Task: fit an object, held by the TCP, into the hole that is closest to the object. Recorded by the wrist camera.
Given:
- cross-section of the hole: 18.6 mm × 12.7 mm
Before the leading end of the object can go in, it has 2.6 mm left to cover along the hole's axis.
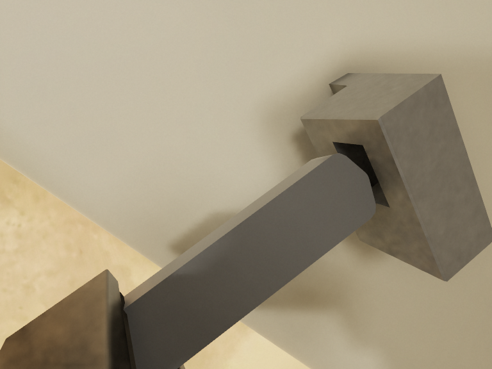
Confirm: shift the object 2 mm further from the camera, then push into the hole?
Not yet. Twist the object 13° clockwise, as seen from its tail end. Then make that move, and slide it straight in.

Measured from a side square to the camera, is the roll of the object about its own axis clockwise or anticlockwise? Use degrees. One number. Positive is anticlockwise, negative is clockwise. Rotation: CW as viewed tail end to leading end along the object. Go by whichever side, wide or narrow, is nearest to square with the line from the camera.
-16

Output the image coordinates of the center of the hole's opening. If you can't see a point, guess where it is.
(360, 173)

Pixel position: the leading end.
(354, 176)

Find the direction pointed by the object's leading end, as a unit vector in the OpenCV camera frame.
[0.80, -0.56, 0.22]

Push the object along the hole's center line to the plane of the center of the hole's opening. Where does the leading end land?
(362, 170)

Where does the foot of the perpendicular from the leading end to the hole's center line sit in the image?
(352, 179)
